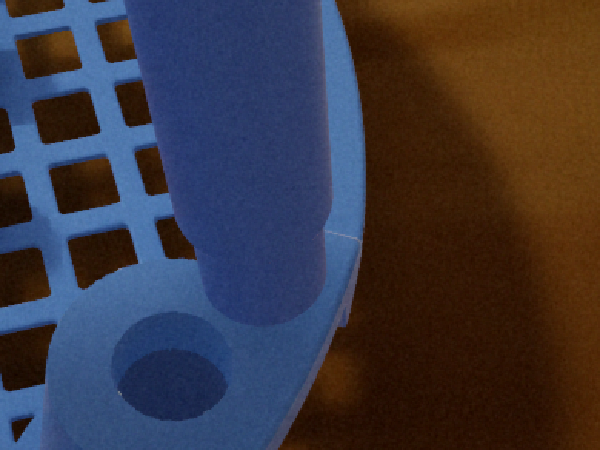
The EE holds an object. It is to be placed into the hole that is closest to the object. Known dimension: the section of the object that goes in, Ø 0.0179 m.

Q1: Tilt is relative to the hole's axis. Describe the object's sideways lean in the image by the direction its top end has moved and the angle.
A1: Left, 7°
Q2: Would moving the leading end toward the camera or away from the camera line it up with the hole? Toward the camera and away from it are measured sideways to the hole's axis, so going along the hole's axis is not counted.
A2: toward
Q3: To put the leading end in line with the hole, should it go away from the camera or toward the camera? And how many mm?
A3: toward, 4 mm
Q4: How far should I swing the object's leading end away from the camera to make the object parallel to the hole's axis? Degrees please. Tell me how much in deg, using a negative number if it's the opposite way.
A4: -1
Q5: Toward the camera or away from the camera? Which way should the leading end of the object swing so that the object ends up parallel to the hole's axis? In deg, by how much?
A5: toward, 1°
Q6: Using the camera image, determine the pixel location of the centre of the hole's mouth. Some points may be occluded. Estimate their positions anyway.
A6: (172, 364)
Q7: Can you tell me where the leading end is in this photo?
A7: (264, 274)
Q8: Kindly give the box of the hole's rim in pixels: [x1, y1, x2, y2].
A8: [112, 311, 233, 420]
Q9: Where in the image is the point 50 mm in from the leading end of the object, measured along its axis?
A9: (230, 50)
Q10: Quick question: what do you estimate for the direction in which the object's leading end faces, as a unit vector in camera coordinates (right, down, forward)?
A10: [0.11, 0.55, 0.83]
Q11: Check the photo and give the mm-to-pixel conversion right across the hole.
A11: 6.5
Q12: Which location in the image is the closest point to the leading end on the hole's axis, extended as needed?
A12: (173, 293)
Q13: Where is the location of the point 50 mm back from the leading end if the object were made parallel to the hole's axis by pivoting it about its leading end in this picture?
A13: (288, 43)
